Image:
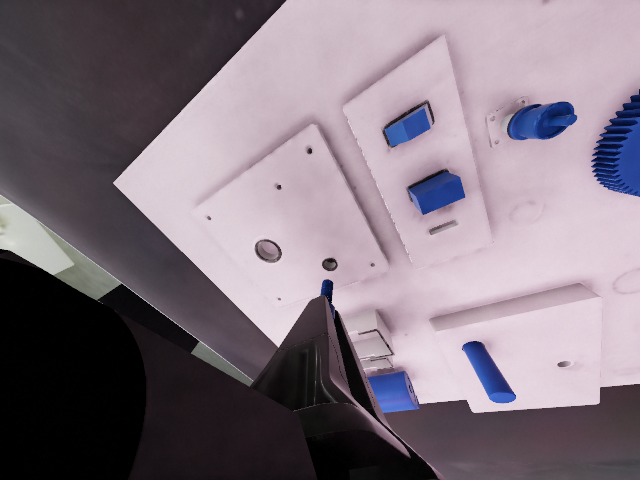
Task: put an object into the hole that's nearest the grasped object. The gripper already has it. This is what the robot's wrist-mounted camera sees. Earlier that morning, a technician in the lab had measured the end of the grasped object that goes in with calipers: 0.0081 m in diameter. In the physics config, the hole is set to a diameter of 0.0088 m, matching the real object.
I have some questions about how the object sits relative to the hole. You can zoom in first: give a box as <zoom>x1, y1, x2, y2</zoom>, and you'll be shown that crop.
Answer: <zoom>280, 220, 380, 320</zoom>
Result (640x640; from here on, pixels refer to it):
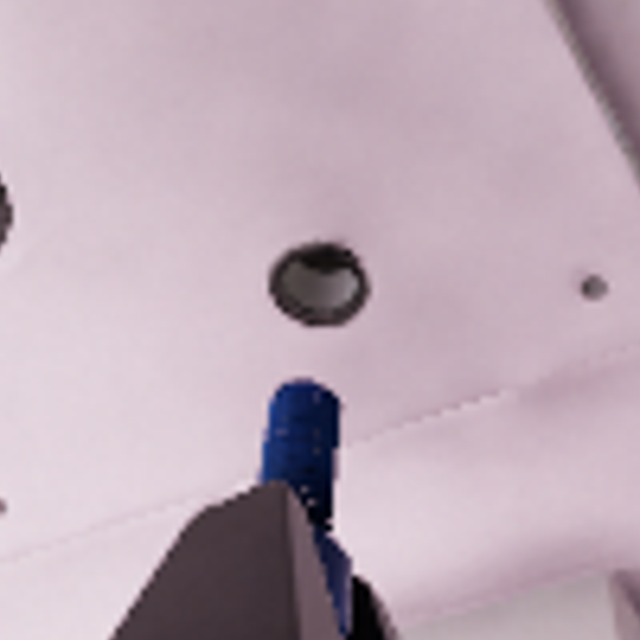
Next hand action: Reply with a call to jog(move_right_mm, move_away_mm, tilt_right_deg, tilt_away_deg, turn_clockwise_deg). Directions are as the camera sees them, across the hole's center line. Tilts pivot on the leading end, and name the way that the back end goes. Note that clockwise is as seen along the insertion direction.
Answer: jog(-0.5, -3.7, -1, -7, 0)
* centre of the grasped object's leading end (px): [306, 402]
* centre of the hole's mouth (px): [318, 285]
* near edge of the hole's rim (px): [323, 255]
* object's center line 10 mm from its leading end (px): [297, 475]
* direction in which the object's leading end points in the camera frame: [0.12, -0.58, 0.81]
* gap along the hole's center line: 16.8 mm
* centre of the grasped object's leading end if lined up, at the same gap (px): [305, 376]
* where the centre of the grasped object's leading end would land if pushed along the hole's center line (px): [319, 310]
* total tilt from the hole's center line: 6.6°
